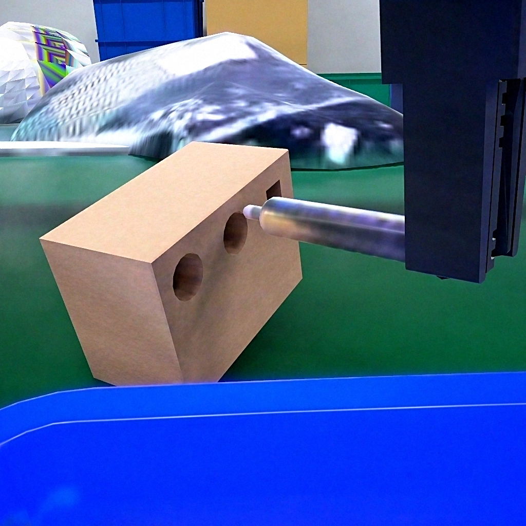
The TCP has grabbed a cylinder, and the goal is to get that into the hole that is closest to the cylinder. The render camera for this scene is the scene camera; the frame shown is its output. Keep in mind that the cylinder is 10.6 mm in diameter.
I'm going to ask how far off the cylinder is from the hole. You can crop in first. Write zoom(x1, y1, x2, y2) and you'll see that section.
zoom(210, 130, 400, 320)
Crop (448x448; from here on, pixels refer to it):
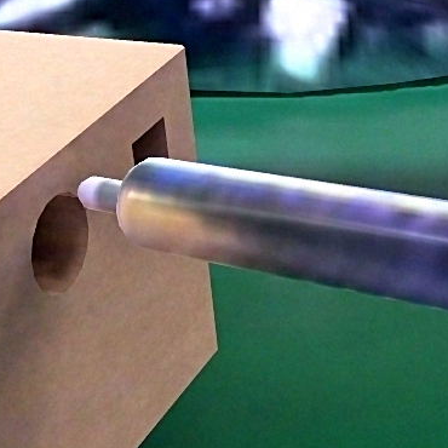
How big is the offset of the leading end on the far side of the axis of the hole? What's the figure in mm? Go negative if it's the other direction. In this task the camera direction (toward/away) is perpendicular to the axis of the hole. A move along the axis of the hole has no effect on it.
0
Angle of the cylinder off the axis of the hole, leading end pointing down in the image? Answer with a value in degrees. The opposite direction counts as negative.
-1
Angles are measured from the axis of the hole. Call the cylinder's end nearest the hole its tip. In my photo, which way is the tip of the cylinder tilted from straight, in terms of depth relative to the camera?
Away from the camera
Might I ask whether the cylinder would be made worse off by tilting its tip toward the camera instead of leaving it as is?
No
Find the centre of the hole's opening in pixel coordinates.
(60, 244)
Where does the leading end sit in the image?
(84, 191)
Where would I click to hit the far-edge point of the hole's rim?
(87, 247)
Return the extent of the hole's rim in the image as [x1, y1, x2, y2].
[31, 192, 88, 295]
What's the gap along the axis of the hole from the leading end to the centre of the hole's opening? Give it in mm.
2 mm
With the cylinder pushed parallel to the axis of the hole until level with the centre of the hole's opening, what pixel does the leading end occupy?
(69, 189)
